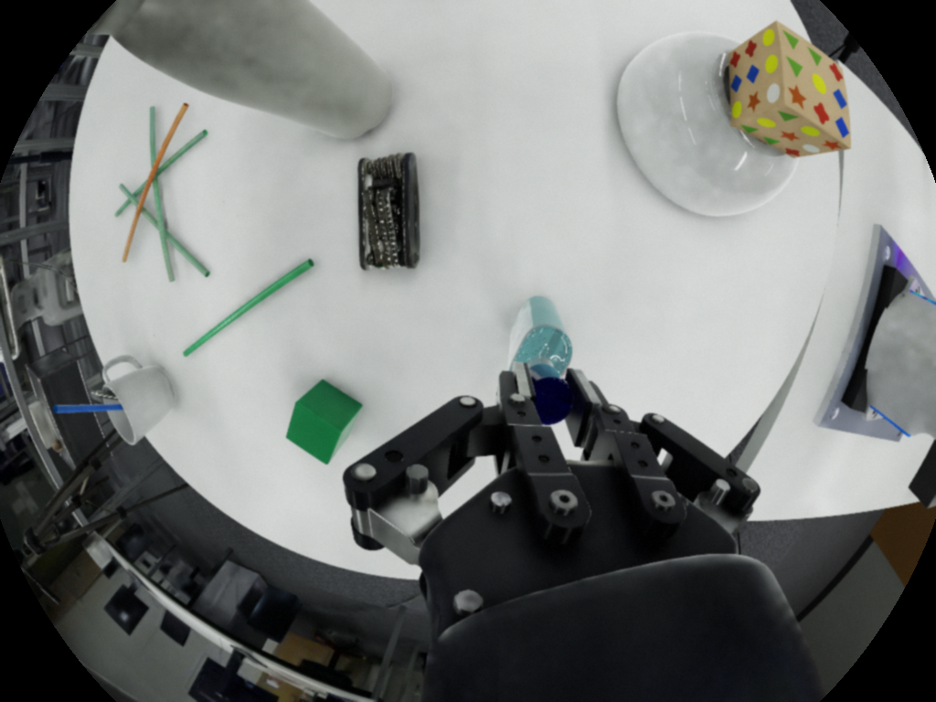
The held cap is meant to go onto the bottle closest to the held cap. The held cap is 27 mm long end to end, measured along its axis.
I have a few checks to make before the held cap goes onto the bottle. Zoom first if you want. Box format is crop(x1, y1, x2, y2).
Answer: crop(470, 320, 590, 440)
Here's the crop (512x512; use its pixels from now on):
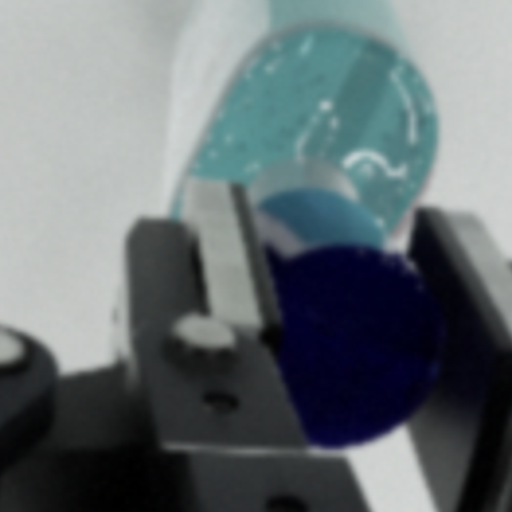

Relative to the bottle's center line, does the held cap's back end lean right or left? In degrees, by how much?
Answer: 6° right

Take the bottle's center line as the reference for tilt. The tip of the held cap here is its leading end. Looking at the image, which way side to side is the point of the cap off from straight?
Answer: Left

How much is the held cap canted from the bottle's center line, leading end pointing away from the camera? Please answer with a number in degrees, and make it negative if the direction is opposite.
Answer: 8

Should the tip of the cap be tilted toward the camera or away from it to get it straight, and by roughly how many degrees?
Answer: Toward the camera, 8°

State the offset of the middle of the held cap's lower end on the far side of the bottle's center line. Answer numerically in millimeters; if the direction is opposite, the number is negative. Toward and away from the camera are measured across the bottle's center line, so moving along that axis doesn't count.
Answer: 2

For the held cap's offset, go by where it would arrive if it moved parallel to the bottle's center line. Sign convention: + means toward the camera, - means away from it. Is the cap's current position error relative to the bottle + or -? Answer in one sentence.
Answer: The error is -.
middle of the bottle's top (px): [299, 212]
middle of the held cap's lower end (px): [305, 275]
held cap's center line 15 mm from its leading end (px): [323, 315]
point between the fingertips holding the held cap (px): [308, 272]
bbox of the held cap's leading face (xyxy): [214, 187, 393, 360]
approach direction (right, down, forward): [0.14, -0.35, 0.93]
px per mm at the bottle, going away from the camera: 7.0
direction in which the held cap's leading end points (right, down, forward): [0.07, -0.20, 0.98]
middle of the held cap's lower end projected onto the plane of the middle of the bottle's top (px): [299, 226]
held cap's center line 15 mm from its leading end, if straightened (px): [311, 334]
